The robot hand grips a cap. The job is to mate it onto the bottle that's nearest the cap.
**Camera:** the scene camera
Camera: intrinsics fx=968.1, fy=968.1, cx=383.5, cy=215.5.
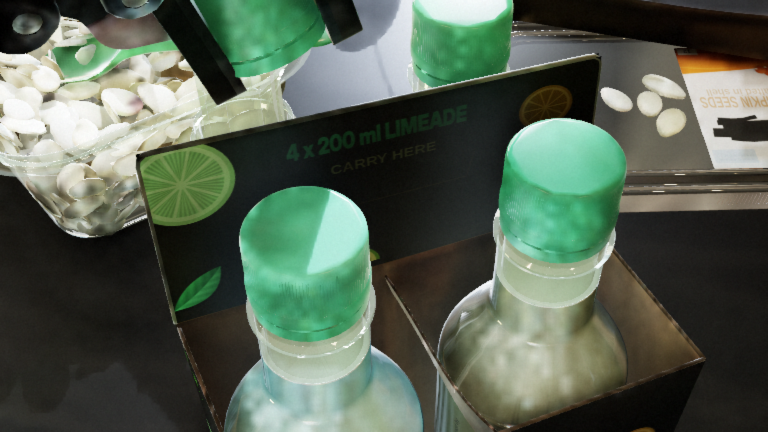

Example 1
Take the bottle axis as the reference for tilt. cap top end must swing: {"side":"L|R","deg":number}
{"side":"R","deg":19}
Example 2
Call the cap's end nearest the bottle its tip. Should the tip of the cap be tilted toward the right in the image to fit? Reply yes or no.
no
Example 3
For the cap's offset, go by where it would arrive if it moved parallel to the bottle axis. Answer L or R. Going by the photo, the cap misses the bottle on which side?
R
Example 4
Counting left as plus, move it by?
9.3 mm
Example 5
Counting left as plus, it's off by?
-9.3 mm
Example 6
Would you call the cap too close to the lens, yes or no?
Yes
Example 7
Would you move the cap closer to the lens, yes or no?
No
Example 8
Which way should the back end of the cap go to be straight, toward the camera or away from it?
Toward the camera, by 13°.
